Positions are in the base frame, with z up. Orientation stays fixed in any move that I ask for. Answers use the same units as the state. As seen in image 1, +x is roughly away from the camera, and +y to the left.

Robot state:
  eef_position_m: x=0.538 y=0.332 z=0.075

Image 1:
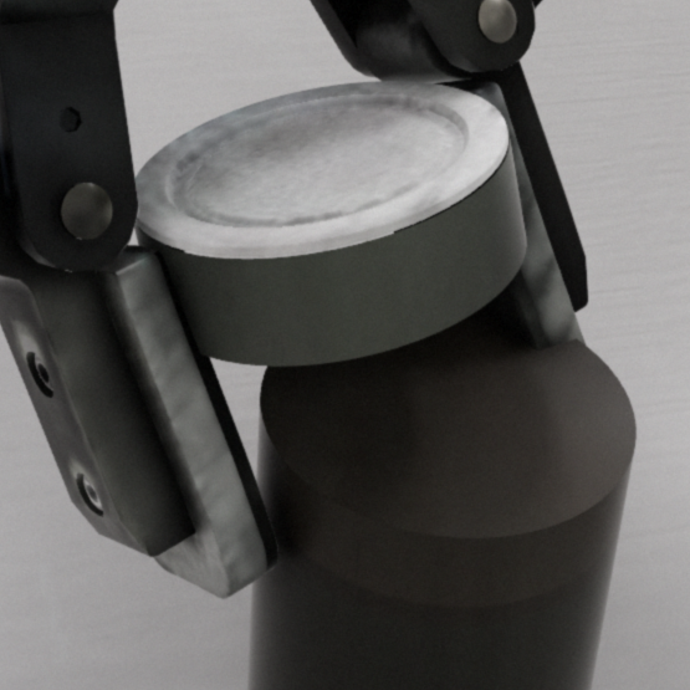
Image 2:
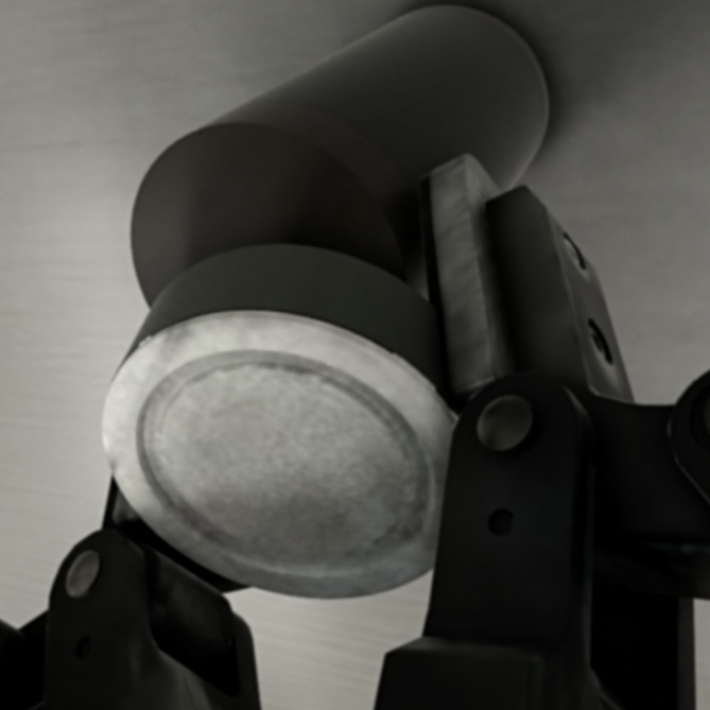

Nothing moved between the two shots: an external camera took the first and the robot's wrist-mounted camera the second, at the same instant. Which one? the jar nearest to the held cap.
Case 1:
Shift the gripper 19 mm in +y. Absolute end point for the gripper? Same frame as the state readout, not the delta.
x=0.538 y=0.351 z=0.075
